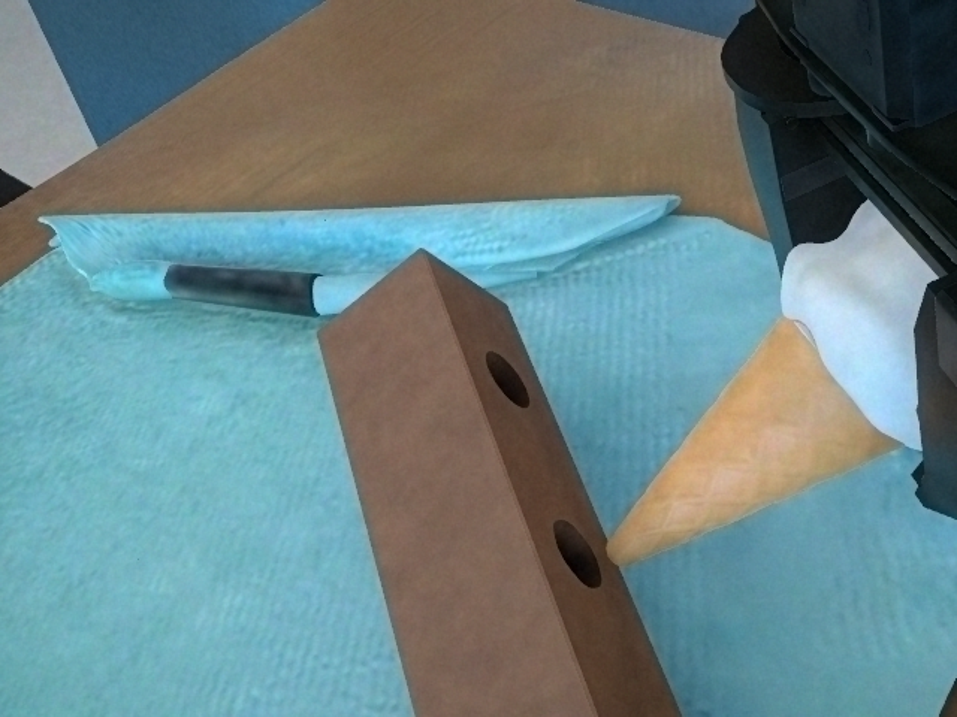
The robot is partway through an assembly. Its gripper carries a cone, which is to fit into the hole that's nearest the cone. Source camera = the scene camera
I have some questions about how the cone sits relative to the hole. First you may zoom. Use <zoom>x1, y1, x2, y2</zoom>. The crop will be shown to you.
<zoom>390, 307, 800, 717</zoom>
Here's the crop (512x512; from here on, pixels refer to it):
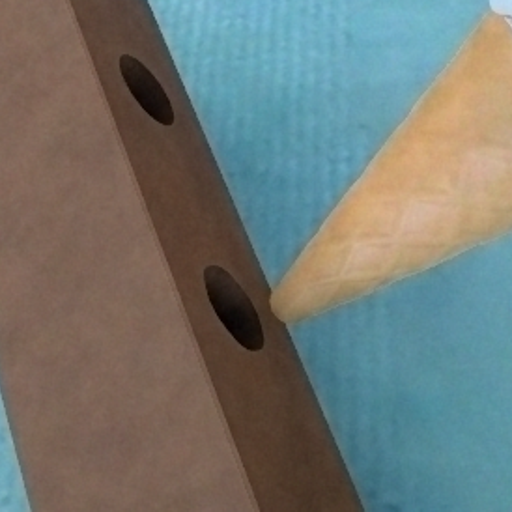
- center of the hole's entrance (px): (234, 307)
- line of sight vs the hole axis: 68°
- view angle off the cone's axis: 70°
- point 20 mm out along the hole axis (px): (347, 238)
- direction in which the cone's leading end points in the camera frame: [-0.70, 0.64, 0.31]
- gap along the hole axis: 2.6 mm
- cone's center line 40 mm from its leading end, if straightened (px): (509, 173)
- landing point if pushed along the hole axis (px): (262, 322)

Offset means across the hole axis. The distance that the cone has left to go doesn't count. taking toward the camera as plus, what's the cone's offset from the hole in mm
-6.5 mm

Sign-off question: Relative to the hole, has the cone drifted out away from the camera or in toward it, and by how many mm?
Out away from the camera, 6.5 mm

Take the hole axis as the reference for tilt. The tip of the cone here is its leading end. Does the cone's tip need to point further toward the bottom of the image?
No
